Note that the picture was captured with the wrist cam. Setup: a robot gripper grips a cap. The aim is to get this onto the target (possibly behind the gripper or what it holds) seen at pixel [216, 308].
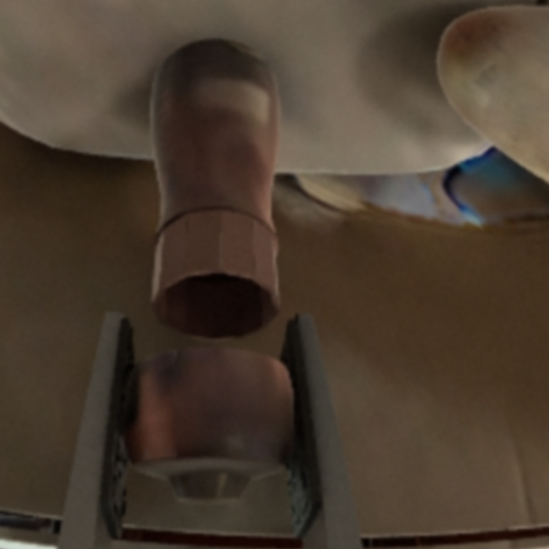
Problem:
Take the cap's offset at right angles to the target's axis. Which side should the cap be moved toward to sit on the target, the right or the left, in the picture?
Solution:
right

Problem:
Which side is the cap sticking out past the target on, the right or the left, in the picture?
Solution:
left

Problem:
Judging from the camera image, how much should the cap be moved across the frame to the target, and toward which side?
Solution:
1.6 mm toward the right

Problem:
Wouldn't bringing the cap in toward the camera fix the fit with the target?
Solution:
No

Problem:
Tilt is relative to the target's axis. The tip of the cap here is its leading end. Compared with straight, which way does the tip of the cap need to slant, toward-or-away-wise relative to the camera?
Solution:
Away from the camera
